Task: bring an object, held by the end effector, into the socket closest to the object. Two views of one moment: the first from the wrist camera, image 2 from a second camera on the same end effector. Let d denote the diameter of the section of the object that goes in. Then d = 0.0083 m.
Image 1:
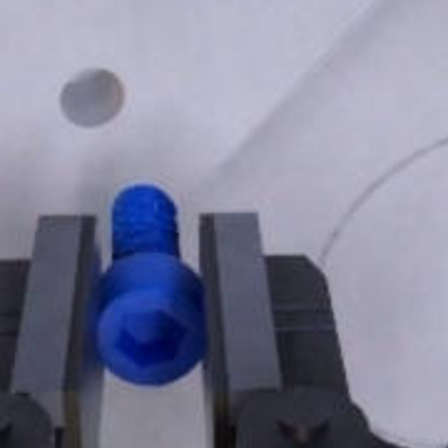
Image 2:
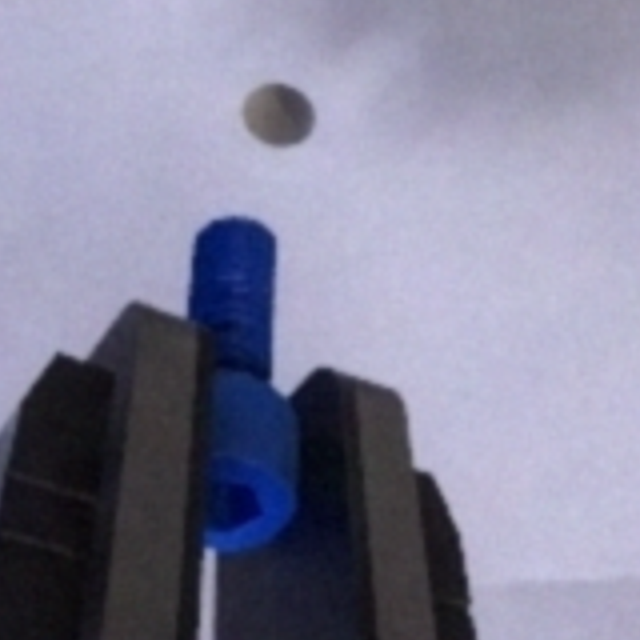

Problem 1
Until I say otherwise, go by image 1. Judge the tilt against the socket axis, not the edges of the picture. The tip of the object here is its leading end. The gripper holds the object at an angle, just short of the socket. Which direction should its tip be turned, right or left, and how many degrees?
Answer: Left, 9 degrees

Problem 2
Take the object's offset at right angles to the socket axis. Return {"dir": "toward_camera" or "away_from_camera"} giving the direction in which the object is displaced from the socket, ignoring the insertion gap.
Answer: {"dir": "away_from_camera"}

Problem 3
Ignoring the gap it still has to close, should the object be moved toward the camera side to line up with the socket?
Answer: Yes

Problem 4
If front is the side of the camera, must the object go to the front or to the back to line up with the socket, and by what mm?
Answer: To the front, 3 mm.

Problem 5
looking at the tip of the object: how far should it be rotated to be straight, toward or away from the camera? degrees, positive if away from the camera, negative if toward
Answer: -6°

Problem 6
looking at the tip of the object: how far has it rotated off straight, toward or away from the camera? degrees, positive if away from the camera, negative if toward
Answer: +6°
